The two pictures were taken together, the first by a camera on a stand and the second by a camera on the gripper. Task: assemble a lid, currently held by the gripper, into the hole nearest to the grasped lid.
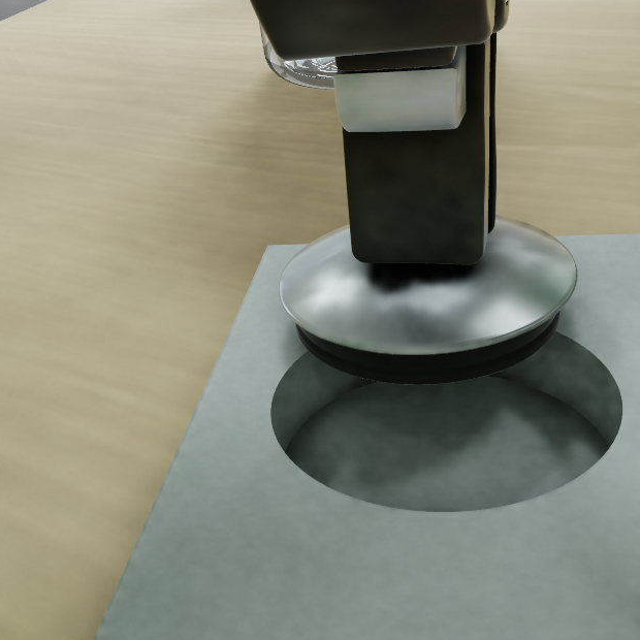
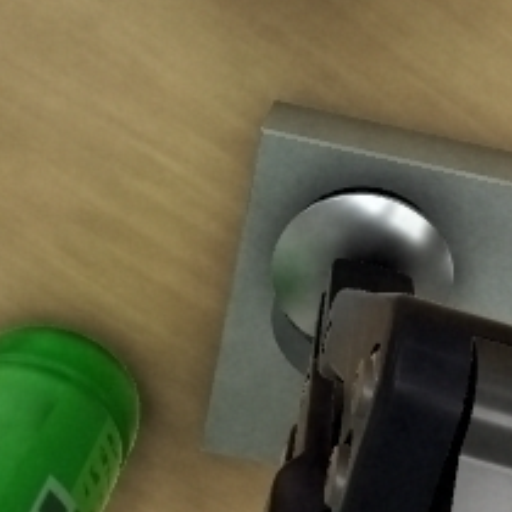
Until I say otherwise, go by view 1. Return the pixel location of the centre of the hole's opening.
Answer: (436, 398)

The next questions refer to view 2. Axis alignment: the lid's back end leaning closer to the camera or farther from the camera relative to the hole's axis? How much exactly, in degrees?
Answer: 0.5° closer

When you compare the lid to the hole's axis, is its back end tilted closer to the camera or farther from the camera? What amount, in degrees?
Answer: 0.5° closer

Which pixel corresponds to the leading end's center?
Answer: (362, 256)

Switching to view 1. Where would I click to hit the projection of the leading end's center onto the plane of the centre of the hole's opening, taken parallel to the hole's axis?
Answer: (422, 320)

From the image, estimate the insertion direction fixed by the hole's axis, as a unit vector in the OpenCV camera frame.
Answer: [0.21, 0.83, 0.52]

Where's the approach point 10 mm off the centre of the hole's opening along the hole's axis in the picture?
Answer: (434, 347)

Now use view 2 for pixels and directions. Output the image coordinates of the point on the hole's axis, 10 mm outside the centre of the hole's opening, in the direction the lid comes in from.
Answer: (358, 347)

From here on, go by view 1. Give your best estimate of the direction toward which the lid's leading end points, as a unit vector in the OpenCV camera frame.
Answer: [0.20, 0.83, 0.52]

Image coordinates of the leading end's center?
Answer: (422, 313)

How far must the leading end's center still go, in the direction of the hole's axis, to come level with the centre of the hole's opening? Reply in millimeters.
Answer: 1.5 mm

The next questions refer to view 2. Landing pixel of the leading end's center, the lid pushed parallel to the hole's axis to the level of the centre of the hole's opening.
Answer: (363, 253)

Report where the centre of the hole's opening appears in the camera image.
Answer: (359, 322)

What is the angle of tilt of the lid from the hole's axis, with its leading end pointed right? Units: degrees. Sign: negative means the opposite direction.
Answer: -0.7

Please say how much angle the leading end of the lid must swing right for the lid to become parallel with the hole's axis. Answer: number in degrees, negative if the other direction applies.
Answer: +0.7

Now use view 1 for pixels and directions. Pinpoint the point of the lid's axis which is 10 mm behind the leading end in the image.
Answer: (420, 265)

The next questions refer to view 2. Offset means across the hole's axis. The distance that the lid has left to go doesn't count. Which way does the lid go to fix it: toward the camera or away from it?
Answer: Away from the camera, 24.2 mm.

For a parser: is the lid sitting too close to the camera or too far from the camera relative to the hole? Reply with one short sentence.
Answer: It is too close to the camera.
